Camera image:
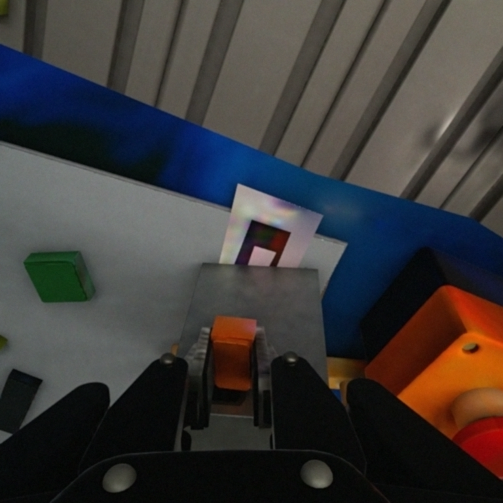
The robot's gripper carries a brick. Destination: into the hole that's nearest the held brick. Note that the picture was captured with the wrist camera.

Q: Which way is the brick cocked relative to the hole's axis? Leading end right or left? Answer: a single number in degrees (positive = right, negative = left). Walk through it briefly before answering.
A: Leading end at [234, 379]
30 mm back along its center line: [233, 332]
If it were straight, that would be at [234, 327]
The difference has a component of 1.0 px left
At about 2.65 px/mm, that's 1.0 / 2.65 = 0.4 mm
Its rear end leans asin(0.4 / 30) = 1° that way, so its leading end points right
=> 1

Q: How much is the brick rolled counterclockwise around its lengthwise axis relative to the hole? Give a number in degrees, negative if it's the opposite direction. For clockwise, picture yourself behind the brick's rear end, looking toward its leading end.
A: -3

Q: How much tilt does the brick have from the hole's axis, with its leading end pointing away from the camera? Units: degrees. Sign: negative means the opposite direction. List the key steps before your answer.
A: Leading end at [234, 379]
30 mm back along its center line: [233, 332]
If it were straight, that would be at [234, 327]
The difference has a component of 3.9 px towards the camera
At about 1.92 px/mm, that's 3.9 / 1.92 = 2.0 mm
Its rear end leans asin(2.0 / 30) = 4° that way, so its leading end points away from the camera
=> 4

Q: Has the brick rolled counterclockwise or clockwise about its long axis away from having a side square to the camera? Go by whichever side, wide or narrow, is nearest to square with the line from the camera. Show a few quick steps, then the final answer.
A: Across its leading end, its midline runs from [216, 376] to [253, 381]
Square to the camera, that would run from [216, 379] to [253, 378]
So it's rolled about 11° clockwise
=> clockwise
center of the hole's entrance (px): [217, 383]
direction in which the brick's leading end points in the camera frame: [-0.01, 0.78, 0.62]
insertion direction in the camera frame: [-0.01, 0.82, 0.57]
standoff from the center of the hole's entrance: 2.9 mm
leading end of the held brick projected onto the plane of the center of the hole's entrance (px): [235, 383]
